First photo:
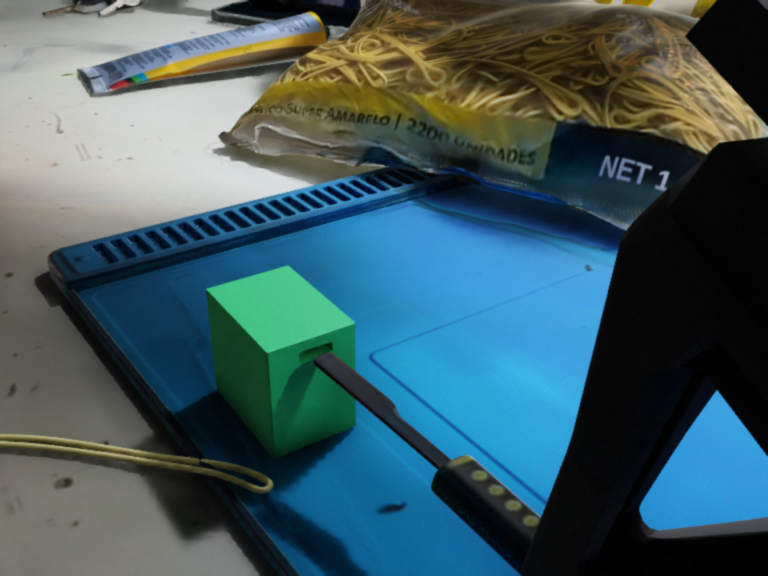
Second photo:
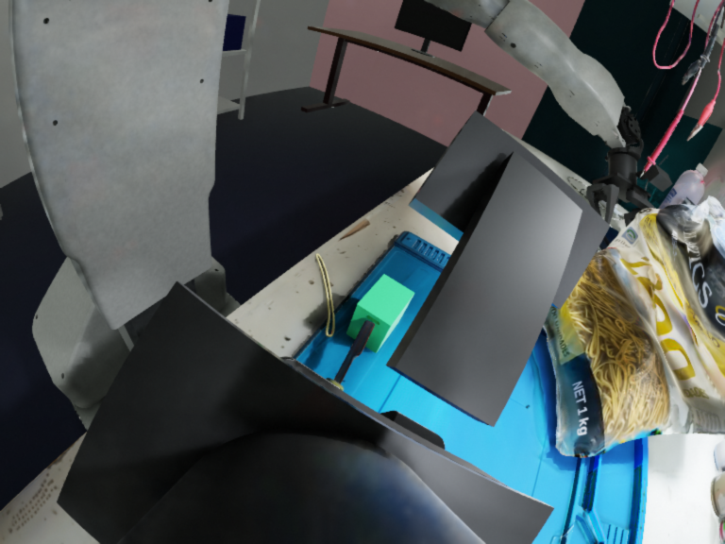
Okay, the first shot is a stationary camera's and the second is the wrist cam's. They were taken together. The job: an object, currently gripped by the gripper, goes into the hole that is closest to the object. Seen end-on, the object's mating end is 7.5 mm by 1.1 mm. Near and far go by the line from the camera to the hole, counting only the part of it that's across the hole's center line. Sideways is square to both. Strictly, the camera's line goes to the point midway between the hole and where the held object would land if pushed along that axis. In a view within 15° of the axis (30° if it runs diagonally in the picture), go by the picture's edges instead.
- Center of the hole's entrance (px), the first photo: (315, 351)
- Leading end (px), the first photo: (320, 355)
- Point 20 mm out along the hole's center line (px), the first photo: (360, 394)
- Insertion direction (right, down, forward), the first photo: [-0.55, -0.42, 0.72]
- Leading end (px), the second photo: (371, 321)
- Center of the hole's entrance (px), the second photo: (372, 319)
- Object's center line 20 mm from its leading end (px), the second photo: (355, 348)
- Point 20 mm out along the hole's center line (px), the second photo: (355, 341)
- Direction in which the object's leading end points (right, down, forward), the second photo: [0.43, -0.64, 0.63]
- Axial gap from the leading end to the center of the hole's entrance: 0.23 cm
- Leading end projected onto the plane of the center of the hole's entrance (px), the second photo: (372, 319)
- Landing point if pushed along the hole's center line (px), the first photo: (315, 350)
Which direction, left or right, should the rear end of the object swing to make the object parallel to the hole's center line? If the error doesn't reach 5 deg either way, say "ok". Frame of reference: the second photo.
Left
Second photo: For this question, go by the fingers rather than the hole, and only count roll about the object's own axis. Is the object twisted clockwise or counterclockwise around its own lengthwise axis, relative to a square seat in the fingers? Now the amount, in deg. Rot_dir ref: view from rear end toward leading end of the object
1.3 deg counterclockwise
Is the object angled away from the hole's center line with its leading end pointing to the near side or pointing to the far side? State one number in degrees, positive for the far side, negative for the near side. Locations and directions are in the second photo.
-6.0
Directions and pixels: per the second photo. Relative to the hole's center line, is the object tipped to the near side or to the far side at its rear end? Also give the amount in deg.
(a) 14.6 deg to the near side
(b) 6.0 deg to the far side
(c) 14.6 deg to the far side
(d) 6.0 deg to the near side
b
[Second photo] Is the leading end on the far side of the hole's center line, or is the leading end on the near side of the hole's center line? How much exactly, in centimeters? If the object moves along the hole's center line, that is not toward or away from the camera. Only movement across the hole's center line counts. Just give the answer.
0.03 cm to the near side
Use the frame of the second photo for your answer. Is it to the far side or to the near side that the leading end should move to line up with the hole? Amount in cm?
0.03 cm to the far side
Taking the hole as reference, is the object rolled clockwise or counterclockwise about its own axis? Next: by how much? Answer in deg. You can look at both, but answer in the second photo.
10.7 deg clockwise
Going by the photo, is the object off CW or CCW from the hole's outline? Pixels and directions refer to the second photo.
It's off 10.7° CW.
